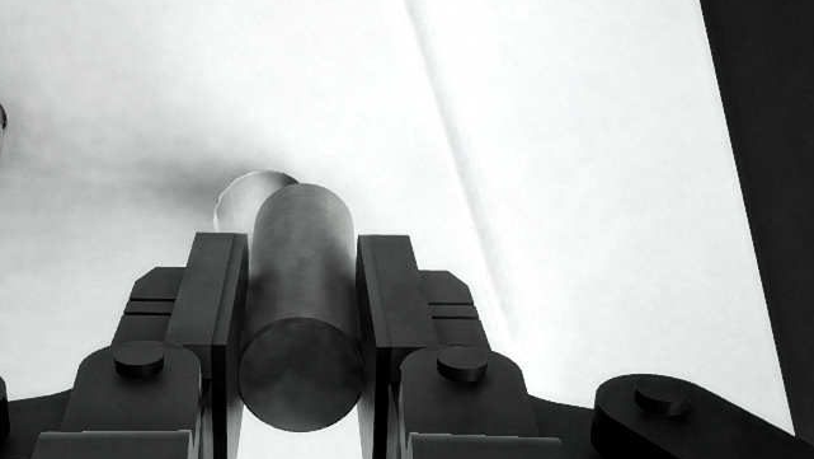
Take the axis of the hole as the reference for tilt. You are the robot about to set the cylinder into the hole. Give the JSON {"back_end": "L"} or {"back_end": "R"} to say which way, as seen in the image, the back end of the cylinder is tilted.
{"back_end": "L"}

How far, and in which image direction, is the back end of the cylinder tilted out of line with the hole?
3.5° to the left

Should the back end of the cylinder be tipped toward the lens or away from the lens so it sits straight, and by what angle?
Toward the lens, 1.8°

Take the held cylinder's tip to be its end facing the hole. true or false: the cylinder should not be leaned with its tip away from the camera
false

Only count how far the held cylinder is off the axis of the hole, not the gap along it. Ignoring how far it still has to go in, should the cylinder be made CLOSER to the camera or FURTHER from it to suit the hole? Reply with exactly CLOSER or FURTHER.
FURTHER

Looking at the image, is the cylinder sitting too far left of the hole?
No

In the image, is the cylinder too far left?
No

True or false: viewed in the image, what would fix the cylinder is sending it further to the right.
False
